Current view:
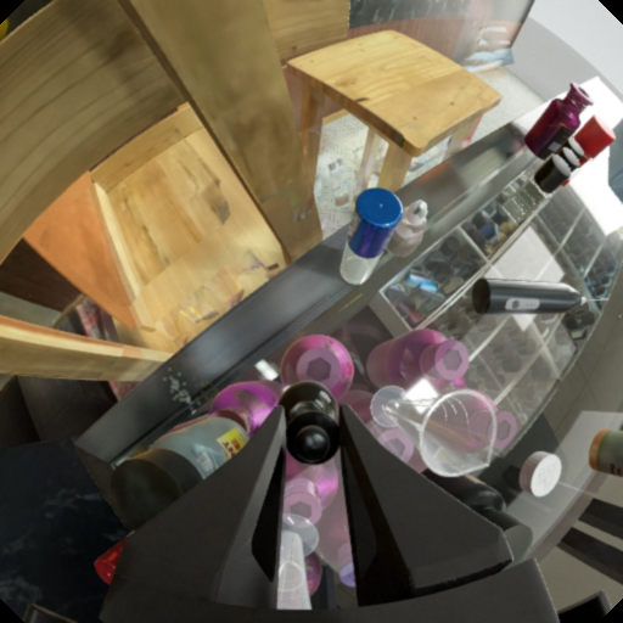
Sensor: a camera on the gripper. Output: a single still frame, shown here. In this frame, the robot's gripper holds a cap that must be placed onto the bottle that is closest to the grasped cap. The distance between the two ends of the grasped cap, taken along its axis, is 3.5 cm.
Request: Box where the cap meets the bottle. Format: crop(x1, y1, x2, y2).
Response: crop(240, 360, 370, 490)
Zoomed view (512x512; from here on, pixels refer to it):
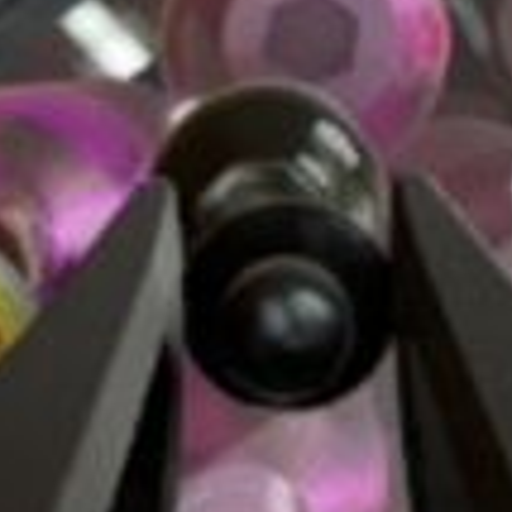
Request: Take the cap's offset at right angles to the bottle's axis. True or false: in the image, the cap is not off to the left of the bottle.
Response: True
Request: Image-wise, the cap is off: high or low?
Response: Low
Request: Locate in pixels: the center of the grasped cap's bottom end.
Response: (288, 295)
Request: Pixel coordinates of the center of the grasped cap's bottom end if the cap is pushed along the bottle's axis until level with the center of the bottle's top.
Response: (288, 263)
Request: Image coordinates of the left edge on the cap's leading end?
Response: (186, 294)
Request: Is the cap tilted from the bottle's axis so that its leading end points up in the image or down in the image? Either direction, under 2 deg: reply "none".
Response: Down
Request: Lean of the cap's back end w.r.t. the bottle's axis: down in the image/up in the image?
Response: Up
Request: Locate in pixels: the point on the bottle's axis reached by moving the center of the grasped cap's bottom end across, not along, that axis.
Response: (255, 259)
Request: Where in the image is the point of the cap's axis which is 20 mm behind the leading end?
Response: (285, 319)
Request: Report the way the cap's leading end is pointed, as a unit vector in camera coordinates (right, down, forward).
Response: [0.02, 0.31, 0.95]
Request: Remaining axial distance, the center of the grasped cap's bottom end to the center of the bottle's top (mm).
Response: Unclear when looking along the axis: probably 12 to 27 mm. A look from the side would settle it.
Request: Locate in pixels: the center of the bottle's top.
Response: (260, 231)
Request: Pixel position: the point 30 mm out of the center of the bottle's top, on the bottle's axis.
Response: (251, 279)
